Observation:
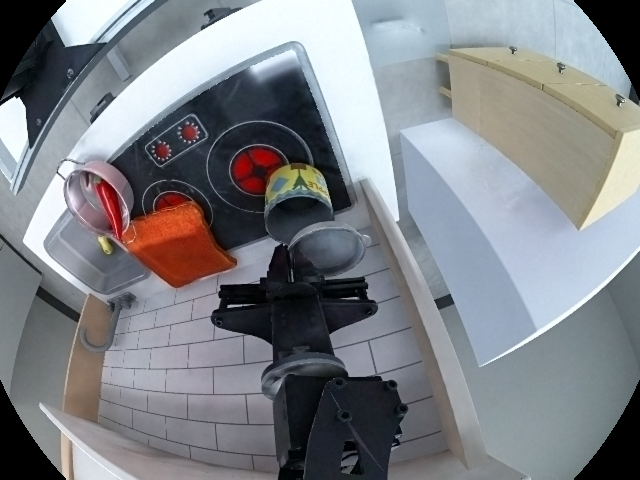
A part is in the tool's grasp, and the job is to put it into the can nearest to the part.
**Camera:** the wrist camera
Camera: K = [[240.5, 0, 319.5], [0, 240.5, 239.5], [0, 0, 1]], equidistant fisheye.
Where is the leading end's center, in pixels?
x=325, y=246

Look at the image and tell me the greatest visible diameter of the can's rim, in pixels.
66 px

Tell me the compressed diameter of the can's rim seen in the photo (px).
47 px

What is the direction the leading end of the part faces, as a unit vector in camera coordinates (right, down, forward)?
[-0.13, -0.75, 0.65]

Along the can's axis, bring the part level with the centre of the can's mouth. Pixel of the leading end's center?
x=320, y=222

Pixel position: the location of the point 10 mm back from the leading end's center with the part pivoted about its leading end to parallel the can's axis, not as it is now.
x=326, y=256

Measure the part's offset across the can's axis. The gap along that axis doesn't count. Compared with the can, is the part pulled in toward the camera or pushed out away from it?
Pushed out

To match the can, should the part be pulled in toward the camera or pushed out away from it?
Pulled in
